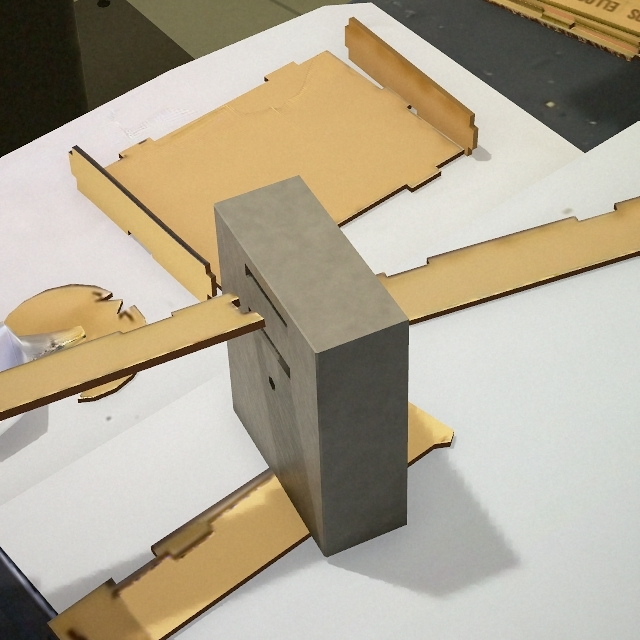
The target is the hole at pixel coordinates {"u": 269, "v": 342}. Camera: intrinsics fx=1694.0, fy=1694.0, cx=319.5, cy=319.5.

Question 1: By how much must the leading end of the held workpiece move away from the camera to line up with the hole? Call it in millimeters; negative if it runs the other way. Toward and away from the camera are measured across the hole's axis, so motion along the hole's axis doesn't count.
+6

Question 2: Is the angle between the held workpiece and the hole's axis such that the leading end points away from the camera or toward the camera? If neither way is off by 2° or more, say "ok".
ok

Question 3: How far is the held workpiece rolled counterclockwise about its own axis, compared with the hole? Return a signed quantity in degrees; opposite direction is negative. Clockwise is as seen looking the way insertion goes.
+22

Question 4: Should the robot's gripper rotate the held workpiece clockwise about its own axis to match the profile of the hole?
yes

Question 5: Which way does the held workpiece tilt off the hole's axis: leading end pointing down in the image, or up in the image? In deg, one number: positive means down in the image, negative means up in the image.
+1
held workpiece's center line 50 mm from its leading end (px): (80,367)
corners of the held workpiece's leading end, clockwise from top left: (232,291), (265,318), (267,326), (233,299)
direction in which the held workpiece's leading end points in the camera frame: [0.90, -0.32, 0.31]
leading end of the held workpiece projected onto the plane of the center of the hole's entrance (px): (261,304)
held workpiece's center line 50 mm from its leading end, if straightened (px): (80,369)
